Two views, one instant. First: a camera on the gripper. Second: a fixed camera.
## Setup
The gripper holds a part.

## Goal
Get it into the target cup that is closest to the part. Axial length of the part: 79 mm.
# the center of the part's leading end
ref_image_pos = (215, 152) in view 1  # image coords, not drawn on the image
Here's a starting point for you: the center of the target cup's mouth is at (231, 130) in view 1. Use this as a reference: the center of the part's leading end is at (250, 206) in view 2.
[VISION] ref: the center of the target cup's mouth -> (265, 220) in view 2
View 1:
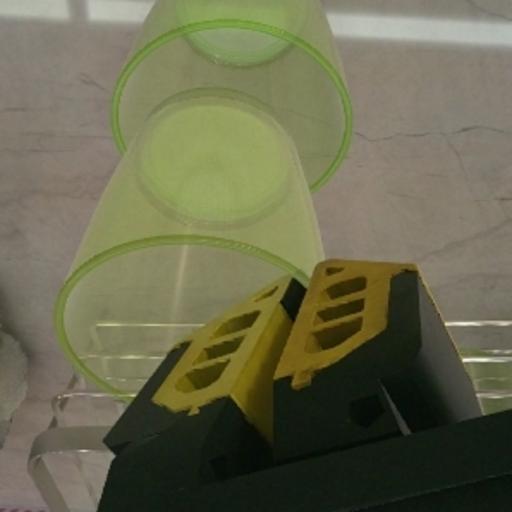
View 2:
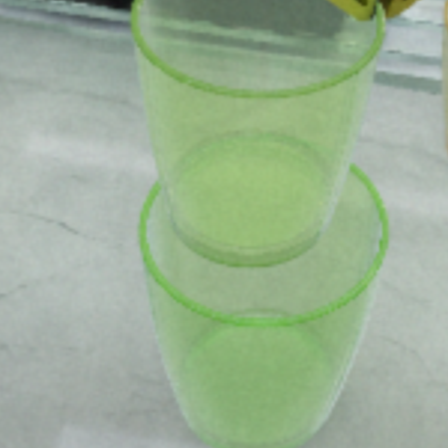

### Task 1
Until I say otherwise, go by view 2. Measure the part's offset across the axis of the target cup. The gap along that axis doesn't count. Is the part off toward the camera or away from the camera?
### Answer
toward the camera
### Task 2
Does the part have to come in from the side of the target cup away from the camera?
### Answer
No
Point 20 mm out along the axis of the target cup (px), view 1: (227, 168)
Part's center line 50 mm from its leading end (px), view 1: (204, 259)
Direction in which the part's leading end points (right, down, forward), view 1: [0.05, -0.67, 0.74]
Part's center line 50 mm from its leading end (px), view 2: (256, 89)
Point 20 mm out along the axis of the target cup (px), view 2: (267, 178)
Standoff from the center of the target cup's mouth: 0.0087 m
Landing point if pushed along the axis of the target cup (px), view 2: (250, 225)
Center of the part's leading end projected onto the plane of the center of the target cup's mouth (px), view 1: (217, 136)
